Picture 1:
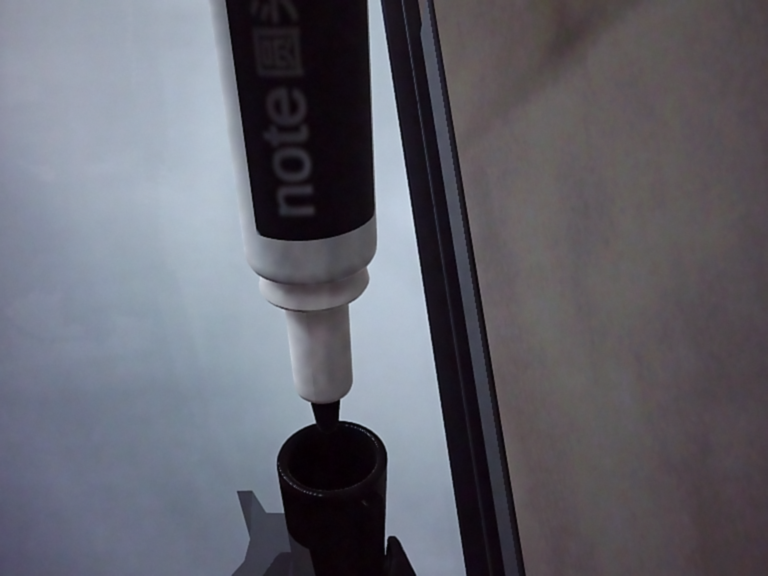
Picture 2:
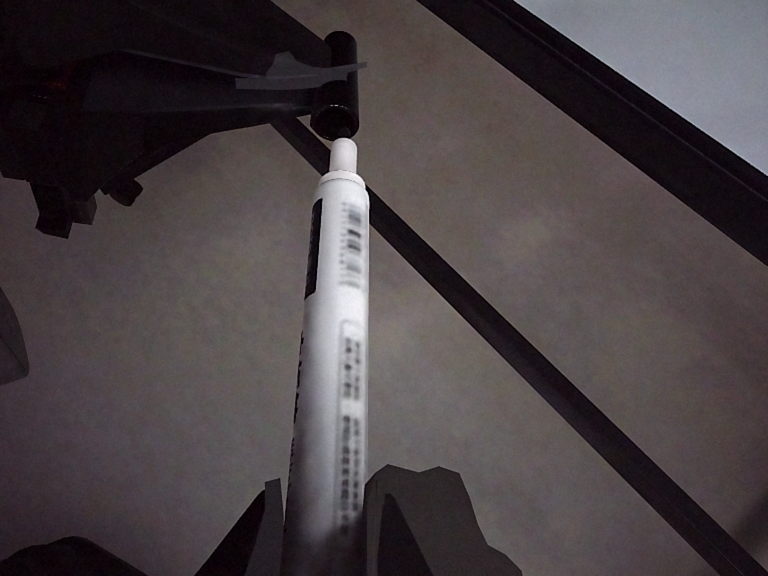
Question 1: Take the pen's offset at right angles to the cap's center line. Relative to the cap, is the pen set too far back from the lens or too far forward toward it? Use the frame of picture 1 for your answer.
Too far back from the lens, 3 mm.
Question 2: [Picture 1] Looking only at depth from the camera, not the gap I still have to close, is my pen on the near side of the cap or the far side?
It's on the far side.
